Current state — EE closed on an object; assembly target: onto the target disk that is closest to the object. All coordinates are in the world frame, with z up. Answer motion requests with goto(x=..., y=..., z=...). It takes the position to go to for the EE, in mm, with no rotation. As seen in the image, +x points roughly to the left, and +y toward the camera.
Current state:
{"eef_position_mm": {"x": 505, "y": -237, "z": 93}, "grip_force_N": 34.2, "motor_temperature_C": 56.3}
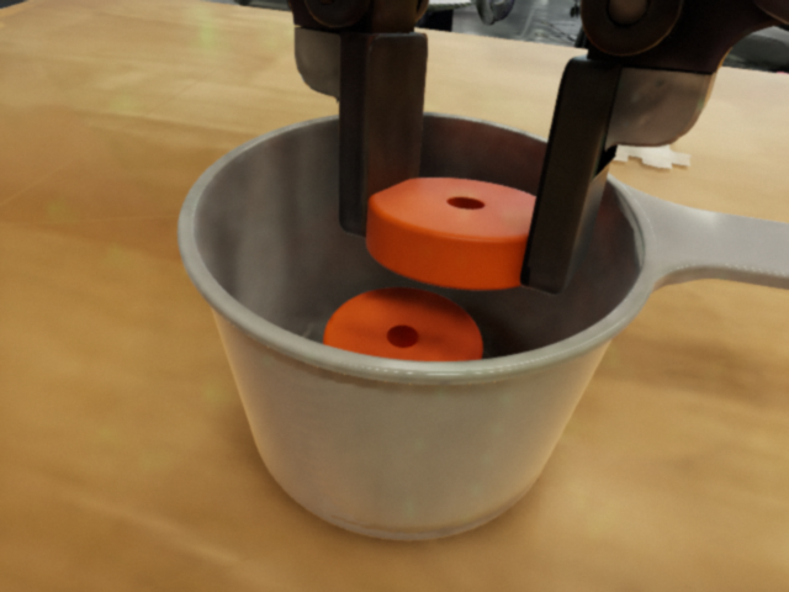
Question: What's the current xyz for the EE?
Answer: {"x": 505, "y": -237, "z": 93}

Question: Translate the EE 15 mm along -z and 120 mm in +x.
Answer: goto(x=625, y=-237, z=78)

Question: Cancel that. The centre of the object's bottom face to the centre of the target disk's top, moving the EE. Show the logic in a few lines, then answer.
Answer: Now at {"x": 505, "y": -237, "z": 93}
Move by {"x": 10, "y": 0, "z": -25}
x: 505 + 10 = 515
y: -237 + 0 = -237
z: 93 - 25 = 68
Final answer: goto(x=515, y=-237, z=68)
